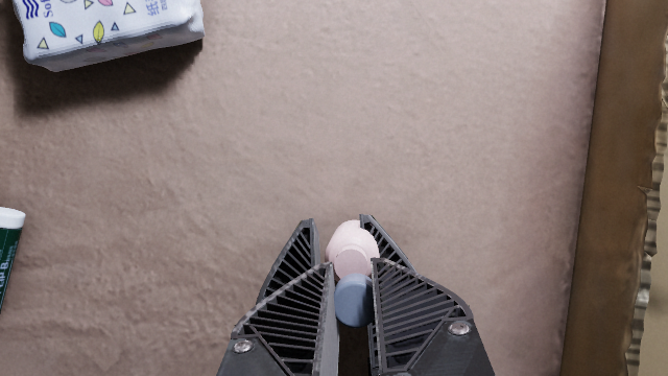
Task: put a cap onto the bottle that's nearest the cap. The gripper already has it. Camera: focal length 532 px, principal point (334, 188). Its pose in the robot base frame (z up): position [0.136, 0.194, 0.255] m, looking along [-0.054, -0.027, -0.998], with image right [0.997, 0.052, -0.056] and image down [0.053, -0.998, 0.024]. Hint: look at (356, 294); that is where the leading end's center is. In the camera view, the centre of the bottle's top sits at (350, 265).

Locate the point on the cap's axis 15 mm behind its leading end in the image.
(355, 305)

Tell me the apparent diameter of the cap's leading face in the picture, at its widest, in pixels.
45 px

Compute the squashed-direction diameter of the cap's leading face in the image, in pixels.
43 px

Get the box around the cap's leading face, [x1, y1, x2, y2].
[334, 272, 378, 316]

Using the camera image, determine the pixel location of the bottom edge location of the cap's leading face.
(356, 316)

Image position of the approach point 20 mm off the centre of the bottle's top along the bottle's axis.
(349, 276)

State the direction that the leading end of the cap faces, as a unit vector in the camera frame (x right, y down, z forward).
[0.07, -0.02, 1.00]

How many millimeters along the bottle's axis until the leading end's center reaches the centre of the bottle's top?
Can't tell exactly from nearly end-on: probably 0 to 14 mm. A side view would help.

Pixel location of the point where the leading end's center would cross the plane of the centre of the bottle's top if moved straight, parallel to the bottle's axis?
(356, 294)

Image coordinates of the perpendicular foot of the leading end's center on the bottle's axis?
(350, 266)

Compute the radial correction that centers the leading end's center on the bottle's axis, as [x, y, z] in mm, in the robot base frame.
[-2.3, 9.7, 0.0]

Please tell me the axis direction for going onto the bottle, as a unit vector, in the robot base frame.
[0.00, 0.00, -1.00]

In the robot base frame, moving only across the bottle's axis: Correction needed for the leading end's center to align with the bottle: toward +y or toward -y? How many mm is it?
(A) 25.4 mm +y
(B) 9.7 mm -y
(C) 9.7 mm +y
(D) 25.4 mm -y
C

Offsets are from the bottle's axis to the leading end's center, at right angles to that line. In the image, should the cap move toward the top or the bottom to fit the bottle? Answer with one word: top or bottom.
top

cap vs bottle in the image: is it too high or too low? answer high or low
low

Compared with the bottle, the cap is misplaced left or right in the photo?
Right

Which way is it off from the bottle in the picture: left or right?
Right
